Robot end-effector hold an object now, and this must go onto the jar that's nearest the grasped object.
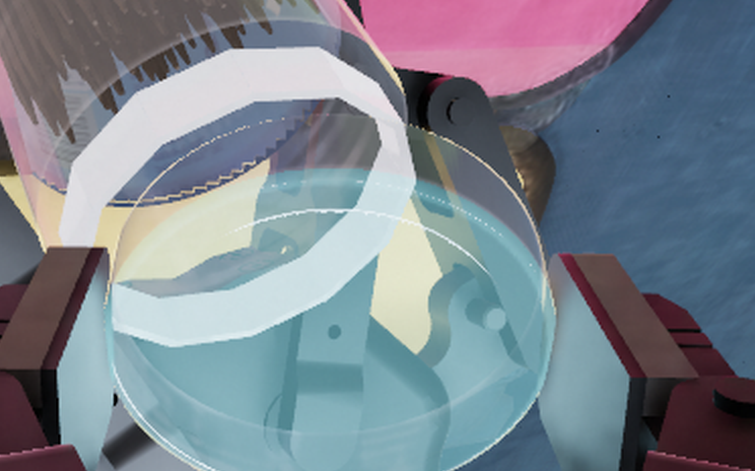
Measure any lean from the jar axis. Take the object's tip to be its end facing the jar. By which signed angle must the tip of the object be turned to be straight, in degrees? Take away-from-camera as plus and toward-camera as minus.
-17°

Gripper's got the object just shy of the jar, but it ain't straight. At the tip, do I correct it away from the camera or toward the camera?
Toward

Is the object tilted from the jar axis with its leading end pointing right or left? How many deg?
Right, 18°

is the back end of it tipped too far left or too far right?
left
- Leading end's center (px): x=326, y=290
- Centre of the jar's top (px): x=252, y=228
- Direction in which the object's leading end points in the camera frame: [0.01, -0.65, 0.76]
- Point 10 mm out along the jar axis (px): x=280, y=282
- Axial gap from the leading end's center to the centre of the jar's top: 14 mm
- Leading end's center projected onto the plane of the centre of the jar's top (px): x=285, y=214
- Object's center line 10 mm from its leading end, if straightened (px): x=358, y=349
